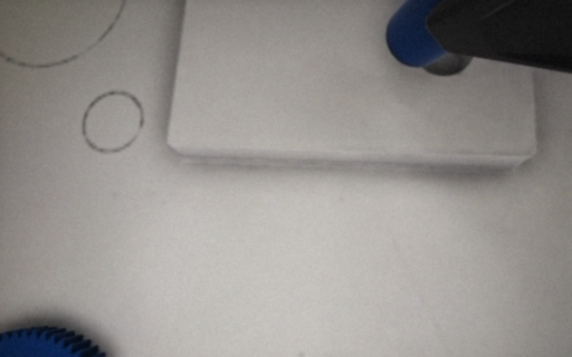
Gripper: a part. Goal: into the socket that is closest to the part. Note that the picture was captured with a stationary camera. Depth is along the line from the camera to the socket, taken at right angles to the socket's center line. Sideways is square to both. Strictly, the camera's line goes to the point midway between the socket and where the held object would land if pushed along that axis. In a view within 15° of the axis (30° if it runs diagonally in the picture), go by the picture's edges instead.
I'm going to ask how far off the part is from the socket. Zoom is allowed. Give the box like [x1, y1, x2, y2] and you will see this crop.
[290, 0, 510, 220]
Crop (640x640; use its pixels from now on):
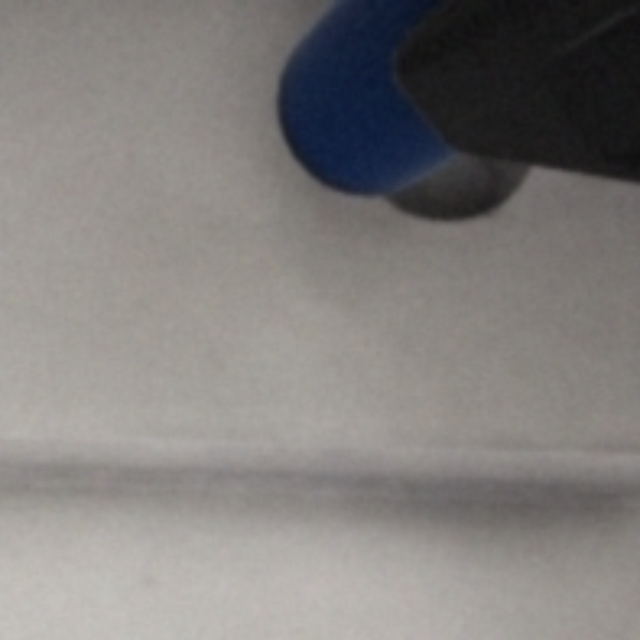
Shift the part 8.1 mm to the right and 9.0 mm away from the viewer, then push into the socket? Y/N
No. Tilt the part's top 17° to the left and 7° away from the viewer, pivoting on its lower end. Then make that move, and guide it straight in.
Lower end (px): (364, 106)
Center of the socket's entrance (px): (445, 141)
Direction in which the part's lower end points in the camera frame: [-0.09, 0.00, 1.00]
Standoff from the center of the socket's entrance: 16.8 mm
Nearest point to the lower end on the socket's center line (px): (488, 42)
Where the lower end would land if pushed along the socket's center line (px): (338, 197)
